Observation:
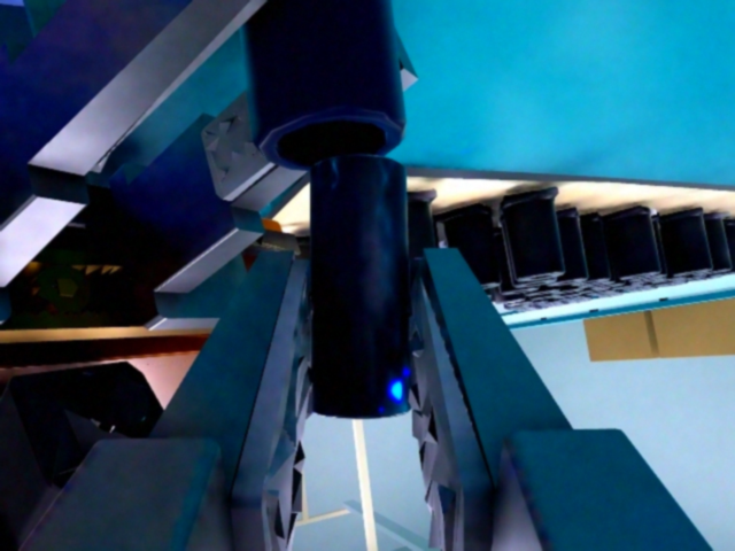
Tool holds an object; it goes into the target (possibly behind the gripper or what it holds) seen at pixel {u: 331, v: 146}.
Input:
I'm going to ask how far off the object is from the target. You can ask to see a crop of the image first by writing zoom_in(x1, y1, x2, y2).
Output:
zoom_in(160, 50, 600, 490)
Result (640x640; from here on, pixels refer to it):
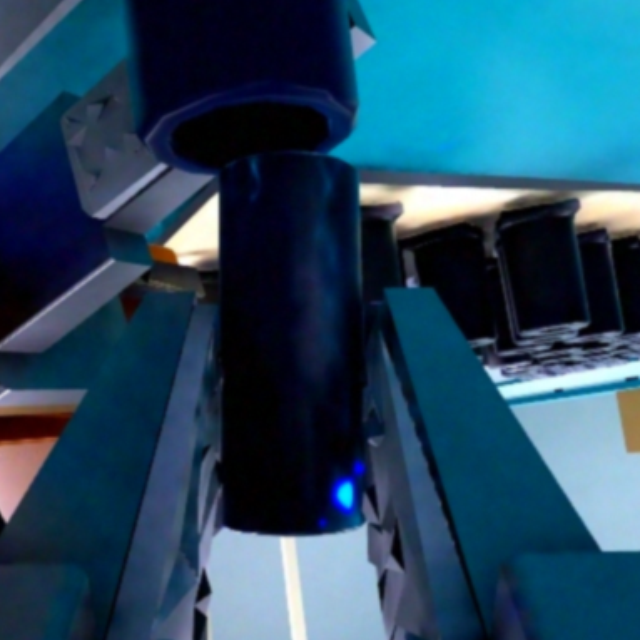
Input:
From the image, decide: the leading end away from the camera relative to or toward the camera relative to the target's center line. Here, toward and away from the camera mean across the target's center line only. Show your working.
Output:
Leading end at (288, 172), target at (250, 139)
Gap along the axis ≈ 2.2 mm
Pushed straight in, it lands at (286, 149)
Its miss has a component of 14.1 px away from the camera
Scale that way ≈ 4.38 px/mm
Offset = 14.1 / 4.38 = 3.2 mm
Answer: away
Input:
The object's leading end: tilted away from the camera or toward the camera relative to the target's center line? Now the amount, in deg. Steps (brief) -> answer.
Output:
If it were straight, the object would be seen about 70° from end-on
It's seen about 73° from end-on
Its tail end leans 73 - 70 = 3° away from the camera, so its leading end points toward the camera
Answer: 3° toward
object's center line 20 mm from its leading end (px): (292, 396)
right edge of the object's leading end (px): (359, 171)
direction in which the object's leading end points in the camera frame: [-0.02, -0.99, 0.11]
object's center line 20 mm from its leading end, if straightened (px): (316, 394)
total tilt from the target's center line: 7°
